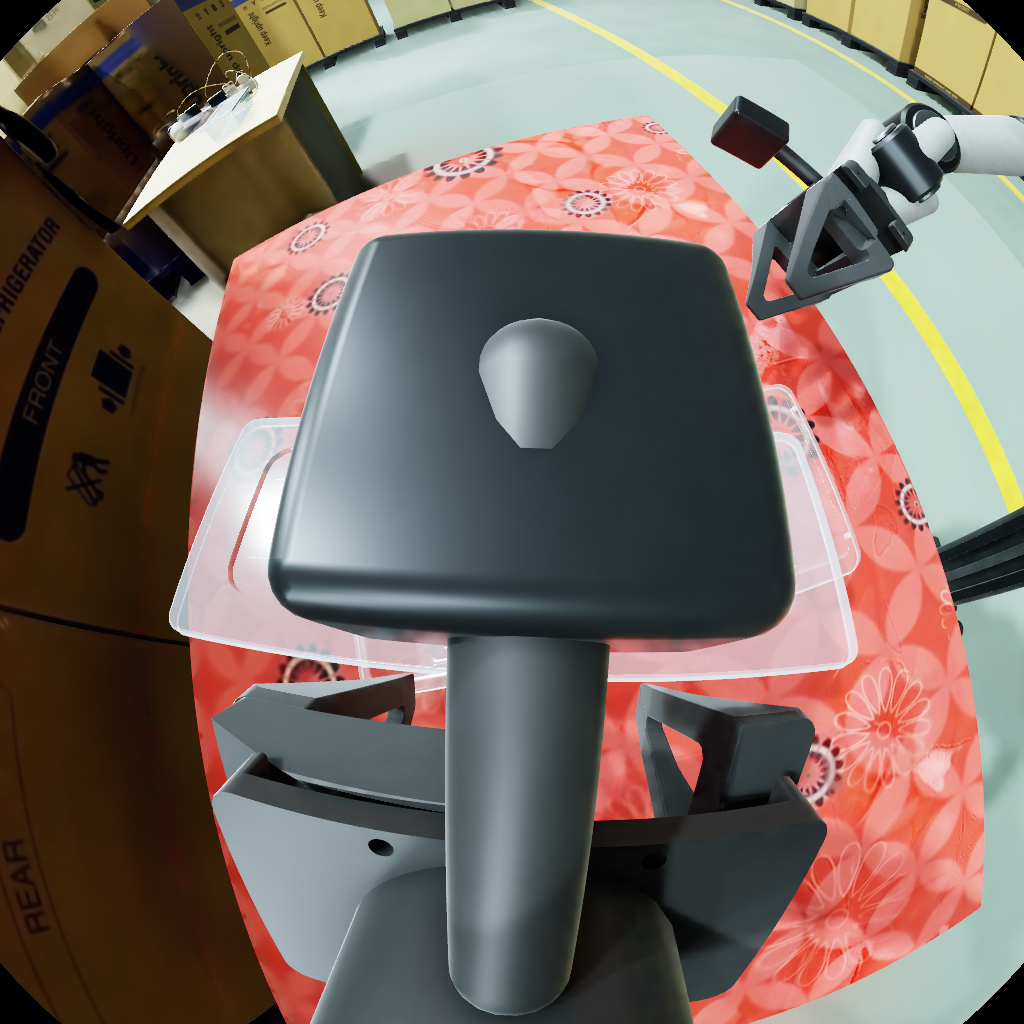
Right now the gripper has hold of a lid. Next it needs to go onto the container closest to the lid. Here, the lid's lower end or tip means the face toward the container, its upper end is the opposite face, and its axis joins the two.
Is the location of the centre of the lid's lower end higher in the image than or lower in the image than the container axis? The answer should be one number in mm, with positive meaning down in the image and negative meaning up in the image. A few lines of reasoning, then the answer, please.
Lower end at (508, 532), container at (591, 536)
Gap along the axis ≈ 53.3 mm
Pushed straight on, it lands at (531, 560)
Its miss has a component of 20.8 px down in the image
Scale that way ≈ 1.93 px/mm
Offset = 20.8 / 1.93 = 10.8 mm
Answer: 10.8
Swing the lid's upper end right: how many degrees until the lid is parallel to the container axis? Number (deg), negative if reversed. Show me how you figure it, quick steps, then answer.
Lower end at (508, 532)
10 mm back along its center line: (507, 519)
If it were straight, that would be at (502, 525)
The difference has a component of 4.6 px right
At about 2.57 px/mm, that's 4.6 / 2.57 = 1.8 mm
Its upper end leans asin(1.8 / 10) = 10° that way, so its lower end points left
Answer: -10
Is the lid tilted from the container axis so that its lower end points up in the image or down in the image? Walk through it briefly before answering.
Lower end at (508, 532)
10 mm back along its center line: (507, 519)
If it were straight, that would be at (502, 525)
The difference has a component of 6.3 px up in the image
At about 2.52 px/mm, that's 6.3 / 2.52 = 2.5 mm
Its upper end leans asin(2.5 / 10) = 14° that way, so its lower end points down in the image
Answer: Down
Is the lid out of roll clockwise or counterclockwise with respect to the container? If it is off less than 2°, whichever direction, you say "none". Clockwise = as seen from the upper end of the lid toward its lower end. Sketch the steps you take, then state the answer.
Across its lower end, its midline runs from (211, 518) to (825, 541)
Matched to the container, that would run from (194, 583) to (799, 479)
So it's rolled about 14° clockwise
Answer: Clockwise
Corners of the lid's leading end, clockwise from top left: (252, 426), (792, 441), (853, 667), (172, 632)
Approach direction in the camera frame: [0.21, 0.30, 0.93]
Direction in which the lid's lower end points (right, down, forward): [0.03, 0.54, 0.84]
